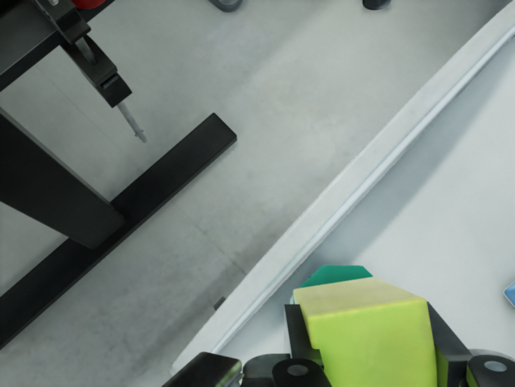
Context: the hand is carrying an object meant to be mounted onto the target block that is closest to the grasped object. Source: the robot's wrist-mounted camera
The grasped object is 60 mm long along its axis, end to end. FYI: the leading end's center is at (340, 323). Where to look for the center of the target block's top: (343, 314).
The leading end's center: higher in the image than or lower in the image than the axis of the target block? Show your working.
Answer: Leading end at (340, 323), target block at (343, 314)
Gap along the axis ≈ 16.4 mm
Pushed straight on, it lands at (335, 324)
Its miss has a component of 10.5 px down in the image
Scale that way ≈ 2.71 px/mm
Offset = 10.5 / 2.71 = 3.9 mm
Answer: Lower

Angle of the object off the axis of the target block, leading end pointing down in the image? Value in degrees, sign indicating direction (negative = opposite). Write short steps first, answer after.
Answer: Leading end at (340, 323)
50 mm back along its center line: (368, 356)
If it were straight, that would be at (364, 318)
The difference has a component of 38.5 px down in the image
At about 3.94 px/mm, that's 38.5 / 3.94 = 9.8 mm
Its rear end leans asin(9.8 / 50) = 11° that way, so its leading end points up in the image
Answer: -11

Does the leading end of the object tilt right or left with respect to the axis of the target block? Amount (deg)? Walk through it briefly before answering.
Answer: Leading end at (340, 323)
50 mm back along its center line: (368, 356)
If it were straight, that would be at (364, 318)
The difference has a component of 3.2 px right
At about 3.82 px/mm, that's 3.2 / 3.82 = 0.8 mm
Its rear end leans asin(0.8 / 50) = 1° that way, so its leading end points left
Answer: 1° left
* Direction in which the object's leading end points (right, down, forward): [0.00, 0.06, 1.00]
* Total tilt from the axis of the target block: 11°
